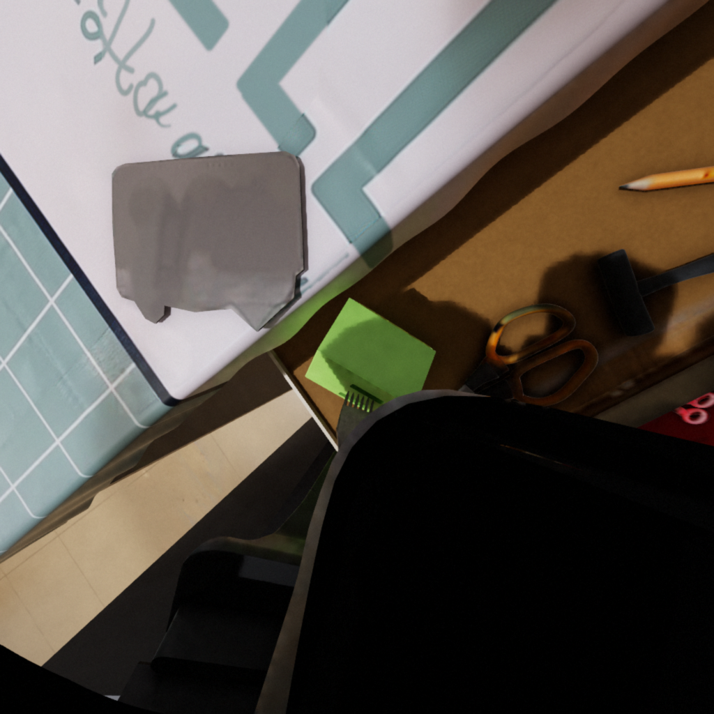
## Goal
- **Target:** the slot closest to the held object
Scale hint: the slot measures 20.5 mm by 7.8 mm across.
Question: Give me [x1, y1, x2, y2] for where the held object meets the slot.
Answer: [330, 360, 430, 460]
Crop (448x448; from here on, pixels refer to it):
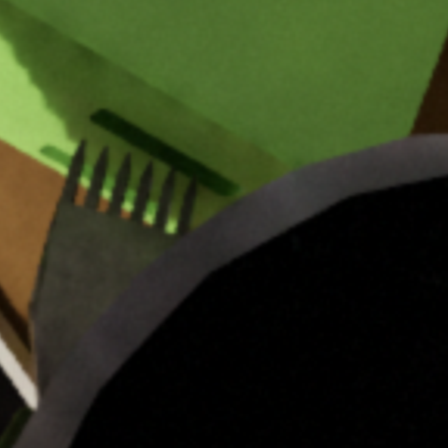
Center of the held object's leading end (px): [140, 156]
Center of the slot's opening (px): [165, 153]
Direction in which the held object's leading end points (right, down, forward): [0.25, -0.90, 0.36]
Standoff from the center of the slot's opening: 1.5 mm
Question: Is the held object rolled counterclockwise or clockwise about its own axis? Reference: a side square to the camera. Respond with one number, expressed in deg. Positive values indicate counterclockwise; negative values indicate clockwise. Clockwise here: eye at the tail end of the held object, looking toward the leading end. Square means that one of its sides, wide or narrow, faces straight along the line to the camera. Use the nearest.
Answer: -9
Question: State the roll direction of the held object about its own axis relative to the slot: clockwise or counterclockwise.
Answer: Counterclockwise
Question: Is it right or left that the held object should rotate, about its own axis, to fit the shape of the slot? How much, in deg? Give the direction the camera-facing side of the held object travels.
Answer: Right, 6 degrees
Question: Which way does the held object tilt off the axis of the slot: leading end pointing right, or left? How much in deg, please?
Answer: Left, 11 degrees
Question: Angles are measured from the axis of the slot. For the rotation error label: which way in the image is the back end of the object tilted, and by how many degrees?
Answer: Right, 11°
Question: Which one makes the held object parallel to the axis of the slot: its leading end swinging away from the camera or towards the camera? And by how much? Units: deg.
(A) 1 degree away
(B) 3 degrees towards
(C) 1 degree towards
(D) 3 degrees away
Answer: D
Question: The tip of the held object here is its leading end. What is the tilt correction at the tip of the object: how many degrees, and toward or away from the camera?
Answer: 3° away from the camera
